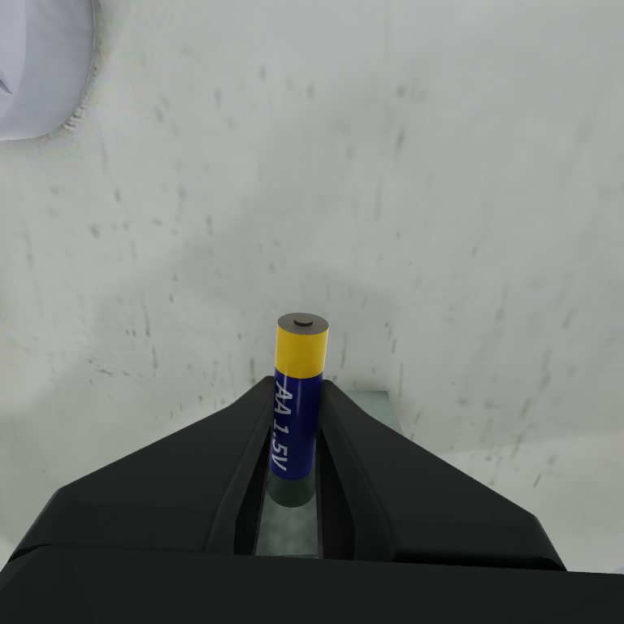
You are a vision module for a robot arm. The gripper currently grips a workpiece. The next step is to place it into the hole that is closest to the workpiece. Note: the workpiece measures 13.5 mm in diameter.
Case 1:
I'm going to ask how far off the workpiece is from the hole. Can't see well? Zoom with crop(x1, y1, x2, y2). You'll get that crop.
crop(160, 300, 370, 510)
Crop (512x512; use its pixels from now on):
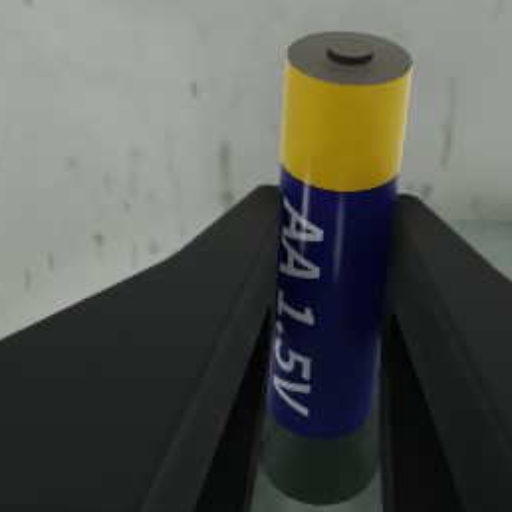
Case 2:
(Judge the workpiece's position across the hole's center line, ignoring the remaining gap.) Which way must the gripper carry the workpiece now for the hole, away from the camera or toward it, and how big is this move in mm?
Toward the camera, 4.8 mm.
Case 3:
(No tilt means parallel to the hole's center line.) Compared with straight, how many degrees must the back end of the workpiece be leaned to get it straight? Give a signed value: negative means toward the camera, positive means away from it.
-4°
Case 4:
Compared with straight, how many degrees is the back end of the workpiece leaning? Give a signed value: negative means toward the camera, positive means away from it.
+4°
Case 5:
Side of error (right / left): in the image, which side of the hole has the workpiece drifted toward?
Left
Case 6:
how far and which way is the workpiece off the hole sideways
0.7 mm left
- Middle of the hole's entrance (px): (320, 453)
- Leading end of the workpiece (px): (319, 399)
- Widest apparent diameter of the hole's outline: 119 px
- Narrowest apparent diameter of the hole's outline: 99 px
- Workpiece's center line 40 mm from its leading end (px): (343, 124)
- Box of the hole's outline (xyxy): [260, 406, 379, 505]
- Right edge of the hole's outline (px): (379, 458)
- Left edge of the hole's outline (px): (260, 448)
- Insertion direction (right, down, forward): [-0.09, 0.88, 0.47]
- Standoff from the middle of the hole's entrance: 4.1 mm
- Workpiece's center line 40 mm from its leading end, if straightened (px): (344, 138)
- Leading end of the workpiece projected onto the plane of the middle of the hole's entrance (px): (317, 421)
